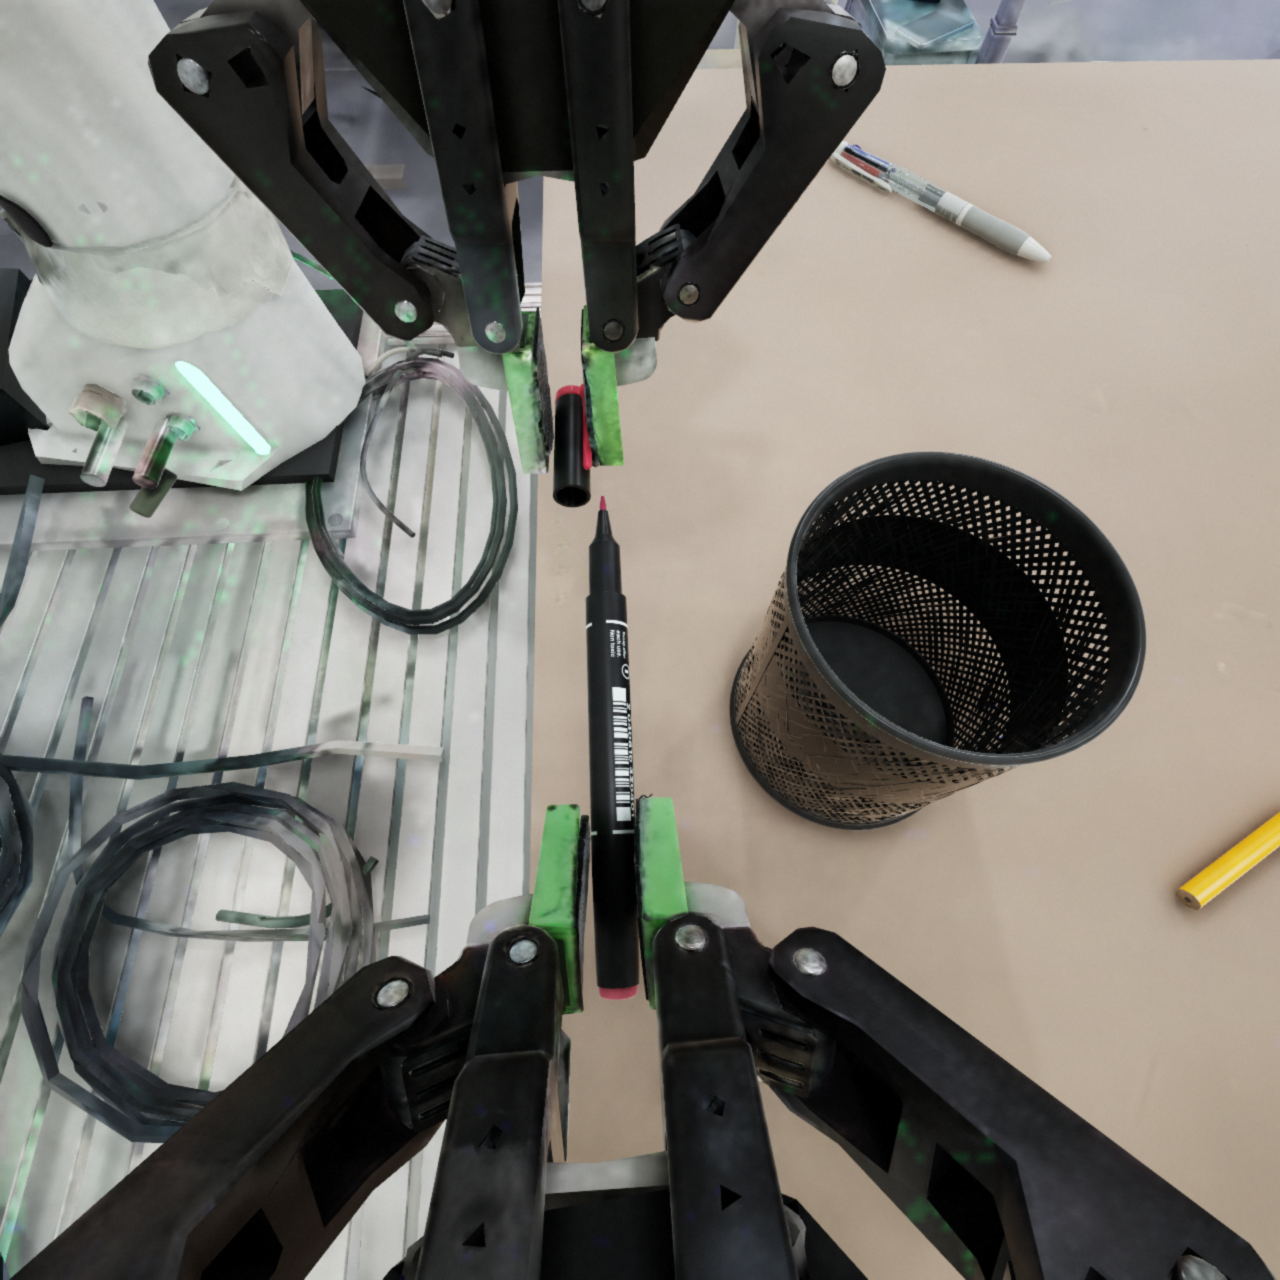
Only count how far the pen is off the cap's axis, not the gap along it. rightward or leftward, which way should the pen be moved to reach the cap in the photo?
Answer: leftward
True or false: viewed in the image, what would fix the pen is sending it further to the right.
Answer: False
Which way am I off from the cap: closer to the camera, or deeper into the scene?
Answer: Closer to the camera.
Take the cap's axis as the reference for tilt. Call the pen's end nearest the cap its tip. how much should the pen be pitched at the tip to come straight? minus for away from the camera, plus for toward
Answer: -6°
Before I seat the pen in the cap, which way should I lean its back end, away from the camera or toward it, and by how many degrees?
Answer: Toward the camera, by 6 degrees.
